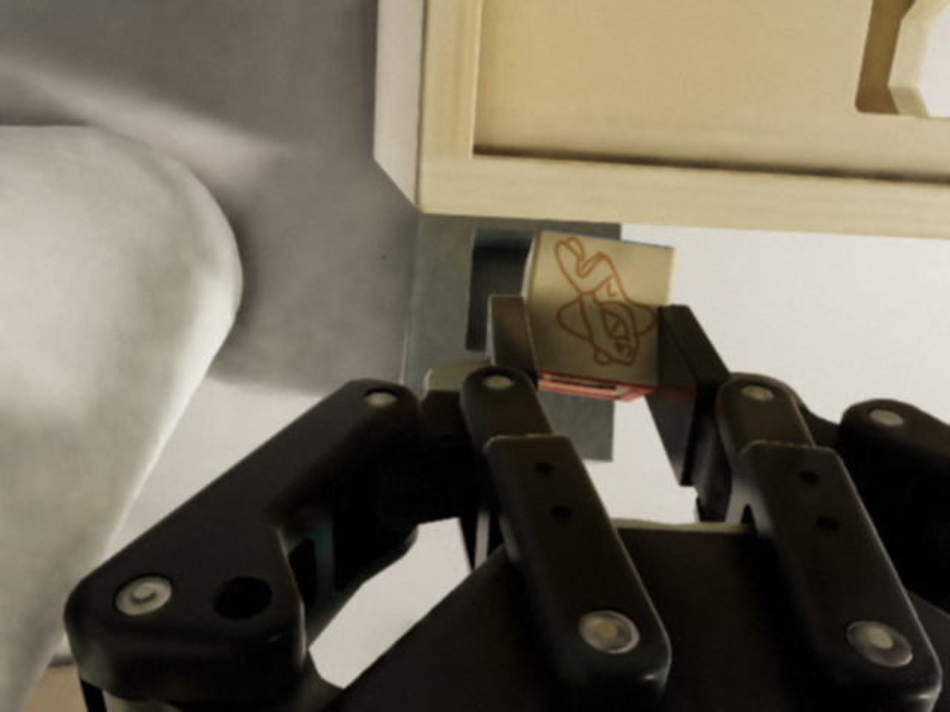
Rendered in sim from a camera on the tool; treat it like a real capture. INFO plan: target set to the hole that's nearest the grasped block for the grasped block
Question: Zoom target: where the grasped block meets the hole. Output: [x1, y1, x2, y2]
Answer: [230, 100, 720, 590]
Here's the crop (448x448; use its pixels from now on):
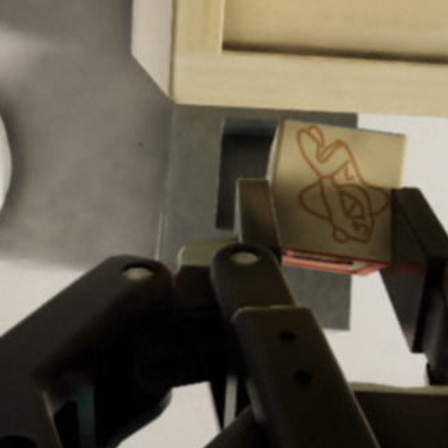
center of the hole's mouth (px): (274, 175)
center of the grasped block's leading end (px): (318, 212)
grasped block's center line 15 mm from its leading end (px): (326, 202)
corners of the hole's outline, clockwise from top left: (222, 116), (333, 124), (328, 236), (214, 228)
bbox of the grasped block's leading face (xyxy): [254, 148, 381, 277]
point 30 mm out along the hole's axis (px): (283, 150)
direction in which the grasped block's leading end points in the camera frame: [-0.01, 0.13, 0.99]
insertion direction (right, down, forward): [-0.01, 0.16, 0.99]
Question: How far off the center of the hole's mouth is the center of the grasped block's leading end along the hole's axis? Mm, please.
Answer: Can't tell exactly from nearly end-on: about 31 to 56 mm. A side view would settle it.
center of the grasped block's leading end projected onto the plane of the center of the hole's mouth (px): (303, 232)
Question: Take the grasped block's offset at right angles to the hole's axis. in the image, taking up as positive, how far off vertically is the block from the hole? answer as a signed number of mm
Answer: -18.1 mm
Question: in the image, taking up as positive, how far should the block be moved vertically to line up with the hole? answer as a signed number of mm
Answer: +18.1 mm
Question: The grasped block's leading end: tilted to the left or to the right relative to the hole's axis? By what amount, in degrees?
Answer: 0 deg
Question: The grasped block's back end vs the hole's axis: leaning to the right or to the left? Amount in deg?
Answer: 0 deg
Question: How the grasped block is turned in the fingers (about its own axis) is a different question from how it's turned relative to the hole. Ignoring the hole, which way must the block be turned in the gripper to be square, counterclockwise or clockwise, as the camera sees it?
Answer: It must be turned counterclockwise in the gripper.
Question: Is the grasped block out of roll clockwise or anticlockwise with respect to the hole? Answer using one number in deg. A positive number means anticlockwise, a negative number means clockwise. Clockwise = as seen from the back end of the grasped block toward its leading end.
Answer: -5
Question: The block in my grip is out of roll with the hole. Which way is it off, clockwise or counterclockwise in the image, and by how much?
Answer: Clockwise, by 5°.
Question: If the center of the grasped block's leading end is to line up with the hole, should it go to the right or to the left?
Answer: left
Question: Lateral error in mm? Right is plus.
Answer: 8.6 mm
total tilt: 1 deg
